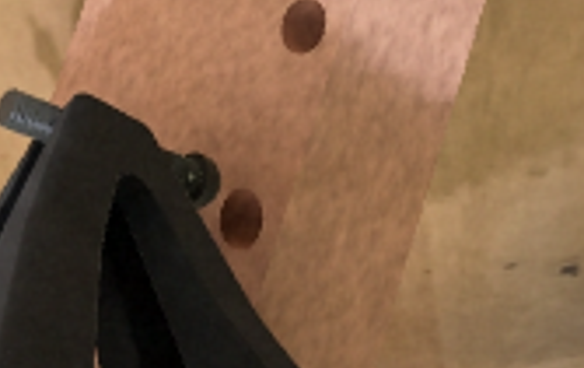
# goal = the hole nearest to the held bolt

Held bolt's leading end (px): (207, 185)
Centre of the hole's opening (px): (240, 218)
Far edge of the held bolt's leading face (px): (191, 181)
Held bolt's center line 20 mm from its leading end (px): (115, 149)
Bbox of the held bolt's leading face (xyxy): [190, 159, 225, 211]
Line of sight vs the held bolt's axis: 49 degrees
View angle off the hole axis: 45 degrees

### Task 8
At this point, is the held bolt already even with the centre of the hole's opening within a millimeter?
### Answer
No
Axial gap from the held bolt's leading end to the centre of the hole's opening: 12 mm
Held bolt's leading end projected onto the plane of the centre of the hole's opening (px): (258, 196)
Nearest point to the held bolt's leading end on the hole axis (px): (189, 208)

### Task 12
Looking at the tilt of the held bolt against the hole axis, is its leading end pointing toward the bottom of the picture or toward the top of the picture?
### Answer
Down

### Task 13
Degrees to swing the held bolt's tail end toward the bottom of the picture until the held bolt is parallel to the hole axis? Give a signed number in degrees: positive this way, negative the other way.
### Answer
6

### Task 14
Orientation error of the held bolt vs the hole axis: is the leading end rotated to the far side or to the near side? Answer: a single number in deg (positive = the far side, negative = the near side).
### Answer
-2

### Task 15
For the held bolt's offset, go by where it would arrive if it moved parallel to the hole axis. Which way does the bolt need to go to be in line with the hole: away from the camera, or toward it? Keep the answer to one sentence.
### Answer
It needs to go away from the camera.

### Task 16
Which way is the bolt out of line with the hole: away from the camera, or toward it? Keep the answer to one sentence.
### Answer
It is out of line toward the camera.

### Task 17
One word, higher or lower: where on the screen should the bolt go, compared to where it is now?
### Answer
lower

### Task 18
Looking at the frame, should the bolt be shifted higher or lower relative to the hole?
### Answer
Lower
